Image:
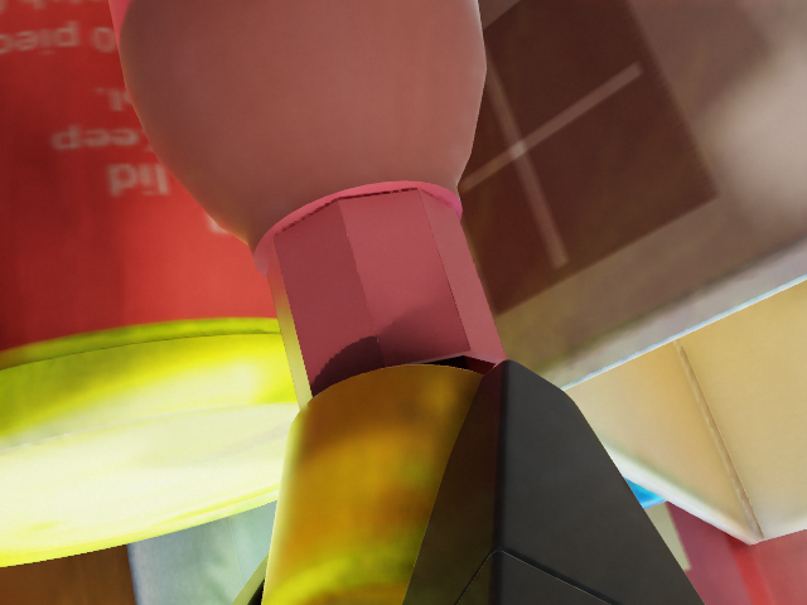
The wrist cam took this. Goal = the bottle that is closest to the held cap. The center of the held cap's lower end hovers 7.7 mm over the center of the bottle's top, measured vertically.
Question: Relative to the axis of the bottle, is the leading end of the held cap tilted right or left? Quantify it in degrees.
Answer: right, 14 degrees
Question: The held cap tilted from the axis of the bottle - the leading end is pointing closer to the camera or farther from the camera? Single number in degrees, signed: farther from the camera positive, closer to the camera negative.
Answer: 27
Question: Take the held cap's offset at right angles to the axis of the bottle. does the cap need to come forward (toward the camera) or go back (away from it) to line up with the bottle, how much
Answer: back, 3.6 mm
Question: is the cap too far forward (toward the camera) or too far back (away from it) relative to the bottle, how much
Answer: too far forward, 3.6 mm
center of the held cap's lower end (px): (422, 442)
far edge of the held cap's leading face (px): (428, 511)
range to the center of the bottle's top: 11.2 cm
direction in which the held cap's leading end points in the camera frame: [0.03, -0.70, 0.71]
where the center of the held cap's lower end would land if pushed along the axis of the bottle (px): (406, 385)
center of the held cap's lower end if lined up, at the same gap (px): (420, 448)
